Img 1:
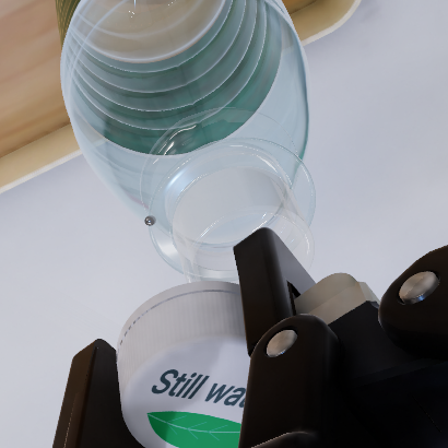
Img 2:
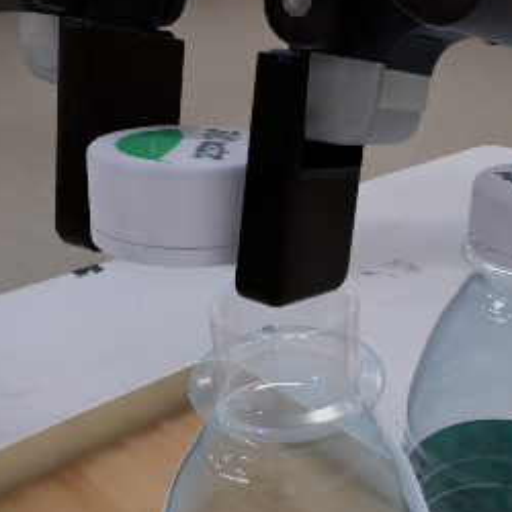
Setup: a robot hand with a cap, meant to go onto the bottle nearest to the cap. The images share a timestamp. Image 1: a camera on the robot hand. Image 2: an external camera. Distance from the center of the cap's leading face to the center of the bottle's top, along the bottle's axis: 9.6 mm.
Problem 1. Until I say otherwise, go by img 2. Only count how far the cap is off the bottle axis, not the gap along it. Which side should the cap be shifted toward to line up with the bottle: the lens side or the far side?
the lens side
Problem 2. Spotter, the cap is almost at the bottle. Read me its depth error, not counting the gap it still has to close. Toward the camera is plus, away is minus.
-8 mm
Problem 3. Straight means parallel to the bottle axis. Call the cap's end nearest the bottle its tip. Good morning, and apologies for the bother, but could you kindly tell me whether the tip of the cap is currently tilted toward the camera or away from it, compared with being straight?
Toward
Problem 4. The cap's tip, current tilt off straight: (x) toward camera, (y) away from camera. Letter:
x
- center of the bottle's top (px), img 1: (250, 263)
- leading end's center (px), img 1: (203, 349)
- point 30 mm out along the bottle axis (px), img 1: (293, 377)
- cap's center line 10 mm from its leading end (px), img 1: (209, 386)
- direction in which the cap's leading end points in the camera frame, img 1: [-0.07, -0.62, 0.78]
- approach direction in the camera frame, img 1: [-0.14, -0.66, 0.74]
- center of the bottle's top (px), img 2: (285, 300)
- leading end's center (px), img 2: (196, 233)
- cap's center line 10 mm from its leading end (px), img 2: (193, 176)
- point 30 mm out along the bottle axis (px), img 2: (276, 128)
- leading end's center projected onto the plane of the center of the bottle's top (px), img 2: (202, 284)
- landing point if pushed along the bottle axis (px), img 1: (193, 315)
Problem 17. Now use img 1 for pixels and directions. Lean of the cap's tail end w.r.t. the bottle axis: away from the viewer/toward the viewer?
toward
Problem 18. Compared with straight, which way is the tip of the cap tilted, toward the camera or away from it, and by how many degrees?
Away from the camera, 5°
